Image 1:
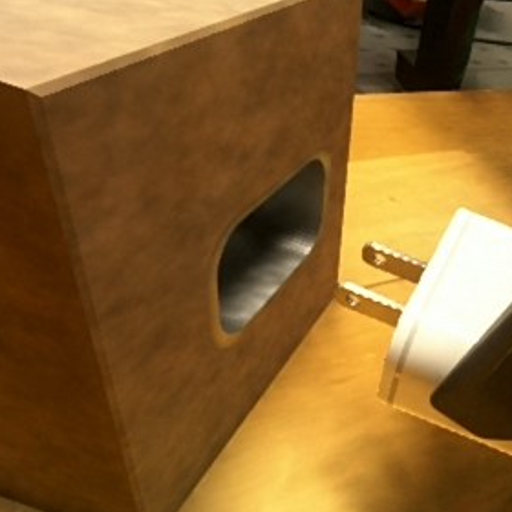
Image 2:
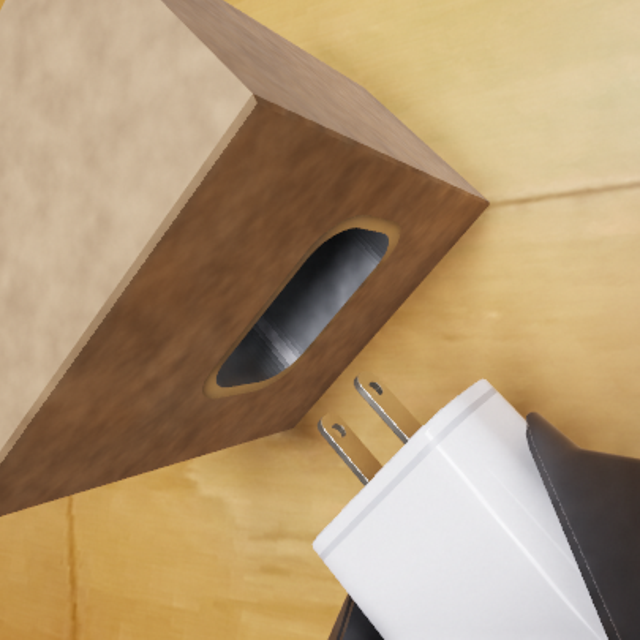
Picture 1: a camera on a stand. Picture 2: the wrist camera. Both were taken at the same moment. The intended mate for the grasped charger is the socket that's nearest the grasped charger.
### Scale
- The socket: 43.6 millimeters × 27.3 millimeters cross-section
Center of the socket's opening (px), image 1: [278, 241]
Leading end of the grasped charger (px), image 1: [349, 269]
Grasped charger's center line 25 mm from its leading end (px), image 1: [461, 314]
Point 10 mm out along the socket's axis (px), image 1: [321, 255]
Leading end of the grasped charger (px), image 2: [341, 396]
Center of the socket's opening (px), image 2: [305, 311]
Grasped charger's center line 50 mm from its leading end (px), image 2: [534, 617]
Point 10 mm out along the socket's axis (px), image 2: [335, 346]
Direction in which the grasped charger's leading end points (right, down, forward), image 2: [-0.66, -0.69, 0.30]
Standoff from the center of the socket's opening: 18.5 mm
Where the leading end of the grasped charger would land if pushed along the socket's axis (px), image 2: [284, 327]
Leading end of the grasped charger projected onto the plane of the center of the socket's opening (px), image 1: [267, 242]
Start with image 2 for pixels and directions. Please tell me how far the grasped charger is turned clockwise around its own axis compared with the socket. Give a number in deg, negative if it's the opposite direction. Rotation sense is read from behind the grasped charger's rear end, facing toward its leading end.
-9
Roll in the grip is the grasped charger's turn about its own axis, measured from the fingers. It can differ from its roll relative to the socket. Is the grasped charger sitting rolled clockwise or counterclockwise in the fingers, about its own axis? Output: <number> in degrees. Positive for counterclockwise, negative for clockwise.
16
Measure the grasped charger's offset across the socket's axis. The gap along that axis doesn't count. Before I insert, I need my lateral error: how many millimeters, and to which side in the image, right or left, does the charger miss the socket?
5.3 mm, left
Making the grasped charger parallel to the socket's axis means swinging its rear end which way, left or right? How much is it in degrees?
Left, 1°
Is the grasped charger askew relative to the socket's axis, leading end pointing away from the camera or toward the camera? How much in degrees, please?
Toward, 4°
